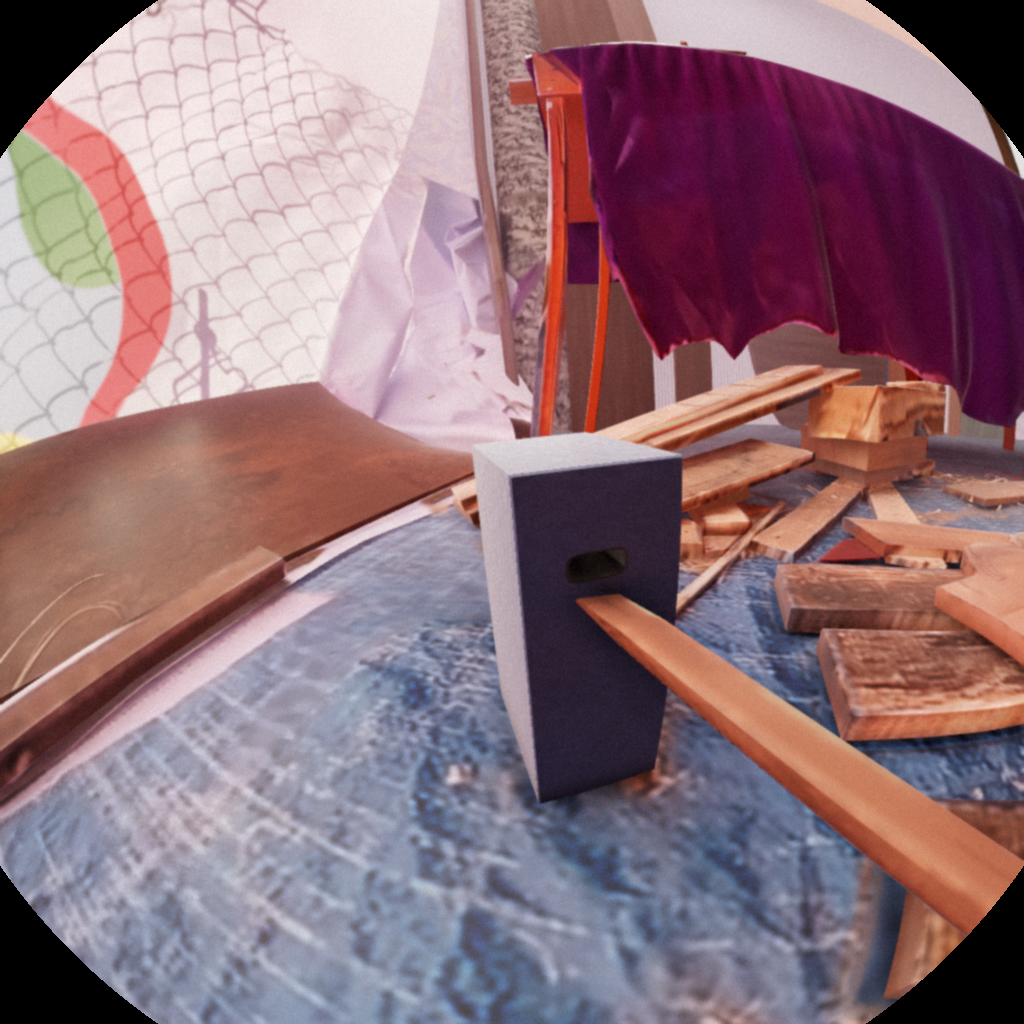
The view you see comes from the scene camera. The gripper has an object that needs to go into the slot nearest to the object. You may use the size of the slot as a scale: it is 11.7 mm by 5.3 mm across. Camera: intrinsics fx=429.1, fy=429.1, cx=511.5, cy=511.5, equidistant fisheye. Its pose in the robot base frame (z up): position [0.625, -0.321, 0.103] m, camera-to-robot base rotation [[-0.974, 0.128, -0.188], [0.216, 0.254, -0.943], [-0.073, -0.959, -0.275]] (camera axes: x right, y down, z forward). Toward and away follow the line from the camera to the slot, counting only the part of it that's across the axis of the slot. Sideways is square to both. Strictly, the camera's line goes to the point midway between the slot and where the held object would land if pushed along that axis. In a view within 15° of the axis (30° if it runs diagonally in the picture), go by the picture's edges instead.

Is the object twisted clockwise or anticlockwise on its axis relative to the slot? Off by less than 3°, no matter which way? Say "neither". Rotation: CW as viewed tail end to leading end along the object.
clockwise

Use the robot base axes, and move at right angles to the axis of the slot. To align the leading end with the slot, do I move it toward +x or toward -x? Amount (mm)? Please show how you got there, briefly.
Move to the right ≈ 4.3 mm, along [-0.77, 0.00, 0.63]
Move away from the viewer ≈ -4.2 mm, along [-0.63, 0.00, -0.77]
x: 4.3 × -0.77 + -4.2 × -0.63 = -0.7 mm
So: 0.7 mm -x

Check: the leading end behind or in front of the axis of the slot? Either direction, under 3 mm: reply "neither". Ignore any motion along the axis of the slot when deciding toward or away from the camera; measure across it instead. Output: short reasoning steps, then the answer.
Leading end at [598, 597], slot at [597, 565]
Gap along the axis ≈ 2.0 mm
Pushed straight in, it lands at [594, 593]
Its miss has a component of 17.8 px away from the viewer
Scale that way ≈ 4.24 px/mm
Offset = 17.8 / 4.24 = 4.2 mm
So: behind

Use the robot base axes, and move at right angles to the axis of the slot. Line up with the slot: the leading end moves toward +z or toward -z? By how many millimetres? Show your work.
Move to the right ≈ 4.3 mm, along [-0.77, 0.00, 0.63]
Move away from the viewer ≈ -4.2 mm, along [-0.63, 0.00, -0.77]
z: 4.3 × 0.63 + -4.2 × -0.77 = 5.9 mm
So: 5.9 mm +z

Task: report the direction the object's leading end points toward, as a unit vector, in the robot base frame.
[0.17, -0.98, 0.05]

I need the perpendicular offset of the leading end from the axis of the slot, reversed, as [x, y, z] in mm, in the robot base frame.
[-0.7, 0.0, 6.0]

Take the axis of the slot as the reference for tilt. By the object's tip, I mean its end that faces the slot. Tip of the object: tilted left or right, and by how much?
Left by 6°

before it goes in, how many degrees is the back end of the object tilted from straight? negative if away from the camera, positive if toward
-8°

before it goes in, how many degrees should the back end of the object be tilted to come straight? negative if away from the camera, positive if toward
+8°

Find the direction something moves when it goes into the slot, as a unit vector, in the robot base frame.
[0.00, -1.00, 0.00]

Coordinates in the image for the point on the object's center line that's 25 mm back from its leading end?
[685, 667]

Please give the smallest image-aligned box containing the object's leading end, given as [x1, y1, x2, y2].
[575, 593, 620, 602]

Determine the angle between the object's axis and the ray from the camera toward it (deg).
44

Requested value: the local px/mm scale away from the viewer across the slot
4.4

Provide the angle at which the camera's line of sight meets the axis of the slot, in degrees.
33

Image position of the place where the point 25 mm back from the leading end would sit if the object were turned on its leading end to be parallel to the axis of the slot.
[663, 669]
